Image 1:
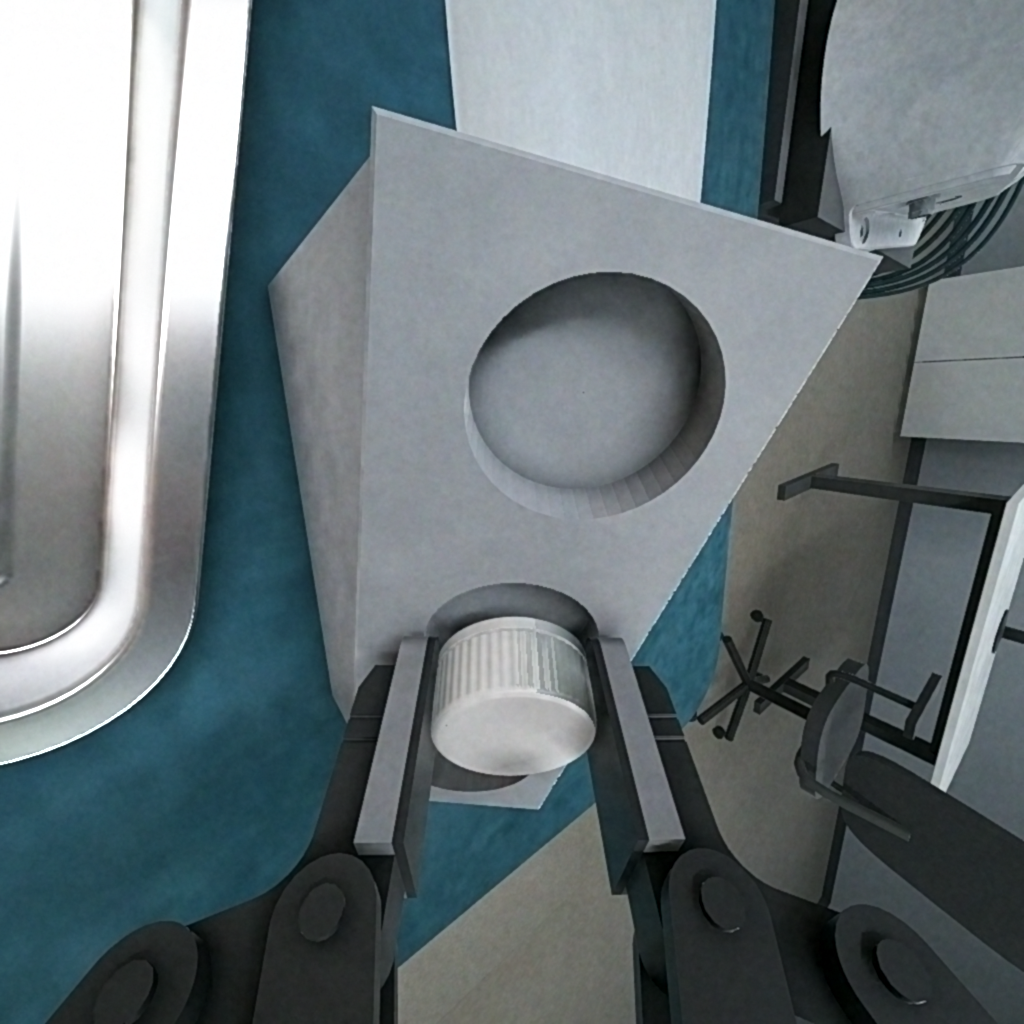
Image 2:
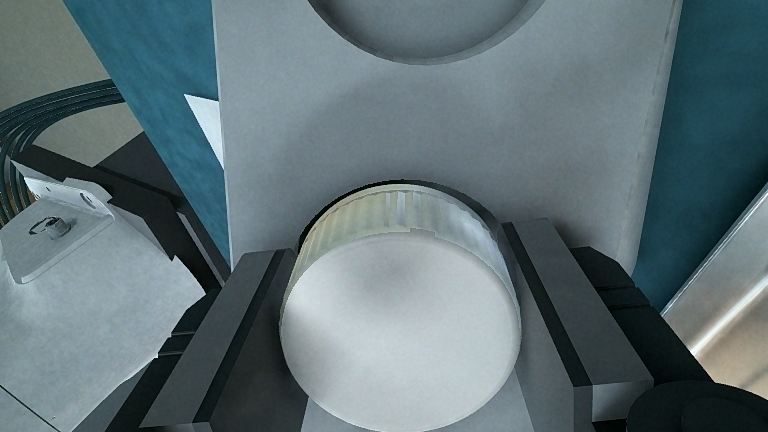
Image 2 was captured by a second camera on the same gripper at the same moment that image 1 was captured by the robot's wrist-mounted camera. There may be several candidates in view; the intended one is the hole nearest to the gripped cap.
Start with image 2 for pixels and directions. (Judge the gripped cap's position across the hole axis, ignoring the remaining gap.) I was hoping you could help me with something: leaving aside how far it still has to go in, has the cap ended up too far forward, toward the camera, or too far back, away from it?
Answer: forward
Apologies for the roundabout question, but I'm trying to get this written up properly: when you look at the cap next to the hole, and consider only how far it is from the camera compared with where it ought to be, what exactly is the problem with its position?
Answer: It's too close to the camera
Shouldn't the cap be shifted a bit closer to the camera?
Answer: No
